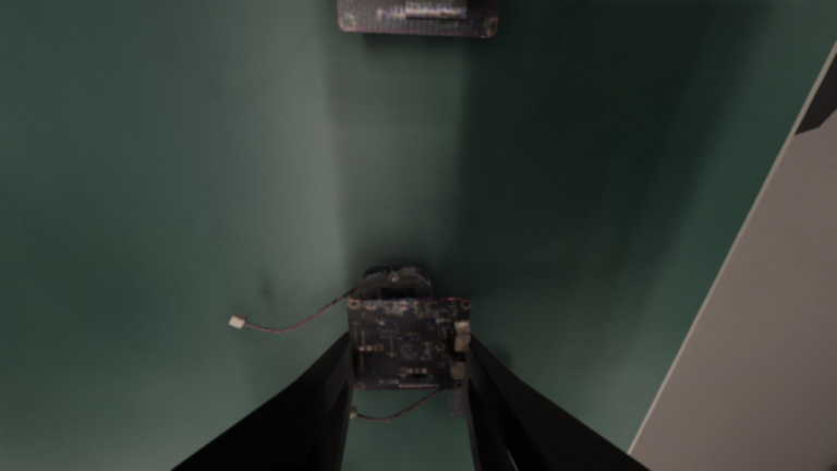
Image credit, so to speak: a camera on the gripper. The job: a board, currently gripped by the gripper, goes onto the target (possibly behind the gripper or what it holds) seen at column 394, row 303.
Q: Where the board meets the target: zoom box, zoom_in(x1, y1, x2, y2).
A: zoom_in(330, 230, 500, 400)
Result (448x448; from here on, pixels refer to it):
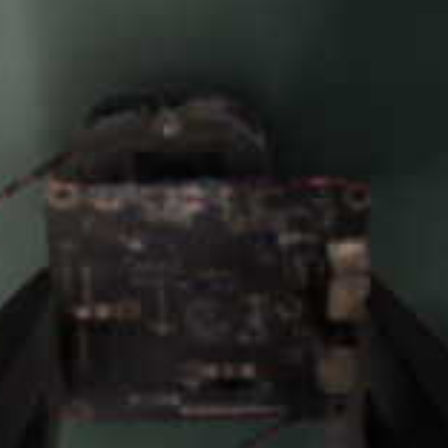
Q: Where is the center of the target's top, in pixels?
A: (170, 192)
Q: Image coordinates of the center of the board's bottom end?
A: (206, 300)
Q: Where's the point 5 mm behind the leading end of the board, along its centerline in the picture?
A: (206, 330)
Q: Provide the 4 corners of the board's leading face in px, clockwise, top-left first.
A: (46, 173), (369, 175), (342, 408), (62, 409)
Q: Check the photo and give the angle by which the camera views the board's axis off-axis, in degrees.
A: 43°
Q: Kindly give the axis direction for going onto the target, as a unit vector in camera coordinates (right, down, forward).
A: [-0.03, -0.41, 0.91]
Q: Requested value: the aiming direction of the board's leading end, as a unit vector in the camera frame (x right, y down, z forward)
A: [-0.04, -0.39, 0.92]
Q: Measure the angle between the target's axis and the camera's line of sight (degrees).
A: 37°
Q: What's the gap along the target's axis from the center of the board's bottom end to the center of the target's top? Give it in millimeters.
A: 11 mm
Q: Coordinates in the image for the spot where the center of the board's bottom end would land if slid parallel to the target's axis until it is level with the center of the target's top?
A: (206, 241)
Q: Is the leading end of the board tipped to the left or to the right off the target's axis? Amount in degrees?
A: 0°
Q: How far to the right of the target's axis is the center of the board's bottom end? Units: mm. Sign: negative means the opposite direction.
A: +5
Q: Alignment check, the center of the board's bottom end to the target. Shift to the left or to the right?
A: left
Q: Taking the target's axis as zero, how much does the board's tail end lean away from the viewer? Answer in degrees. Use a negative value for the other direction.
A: -1
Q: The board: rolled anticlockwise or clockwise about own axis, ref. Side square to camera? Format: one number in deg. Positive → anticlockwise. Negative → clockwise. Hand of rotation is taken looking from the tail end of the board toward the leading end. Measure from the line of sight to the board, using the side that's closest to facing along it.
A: -1
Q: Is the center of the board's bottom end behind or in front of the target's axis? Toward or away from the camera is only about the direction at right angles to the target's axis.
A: behind
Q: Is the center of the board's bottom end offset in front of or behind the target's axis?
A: behind
